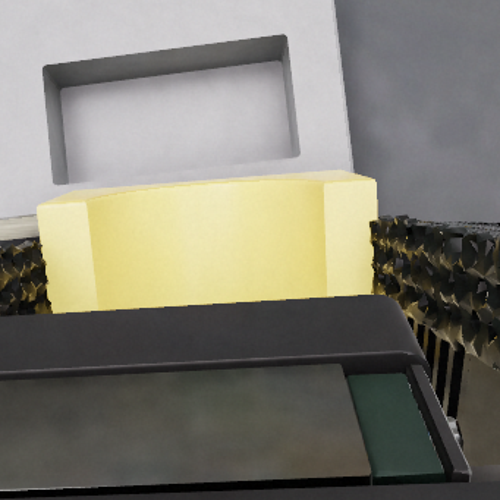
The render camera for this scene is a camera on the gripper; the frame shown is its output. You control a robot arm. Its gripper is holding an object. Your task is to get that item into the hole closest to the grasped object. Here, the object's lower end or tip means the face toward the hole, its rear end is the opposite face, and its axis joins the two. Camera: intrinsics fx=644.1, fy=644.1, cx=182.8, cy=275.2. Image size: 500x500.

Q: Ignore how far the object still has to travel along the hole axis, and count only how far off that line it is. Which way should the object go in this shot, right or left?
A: It should go left.
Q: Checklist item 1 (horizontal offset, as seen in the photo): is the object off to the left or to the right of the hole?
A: Right
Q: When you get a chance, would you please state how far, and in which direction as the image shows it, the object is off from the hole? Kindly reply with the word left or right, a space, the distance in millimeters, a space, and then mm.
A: right 10 mm
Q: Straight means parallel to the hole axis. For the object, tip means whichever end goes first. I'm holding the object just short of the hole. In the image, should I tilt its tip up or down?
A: Down
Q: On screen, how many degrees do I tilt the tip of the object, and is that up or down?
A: 15°, down
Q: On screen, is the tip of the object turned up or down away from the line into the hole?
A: up
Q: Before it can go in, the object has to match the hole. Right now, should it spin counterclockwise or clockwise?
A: counterclockwise
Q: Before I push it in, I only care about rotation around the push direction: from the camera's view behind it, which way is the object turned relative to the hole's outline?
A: Clockwise
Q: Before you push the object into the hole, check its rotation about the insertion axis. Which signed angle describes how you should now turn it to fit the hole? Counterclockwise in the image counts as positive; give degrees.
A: +2°
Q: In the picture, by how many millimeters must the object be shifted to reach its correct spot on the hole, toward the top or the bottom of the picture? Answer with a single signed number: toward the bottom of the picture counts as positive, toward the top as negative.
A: -33 mm
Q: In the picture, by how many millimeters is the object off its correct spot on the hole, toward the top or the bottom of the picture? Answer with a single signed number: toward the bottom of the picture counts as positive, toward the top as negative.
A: +33 mm
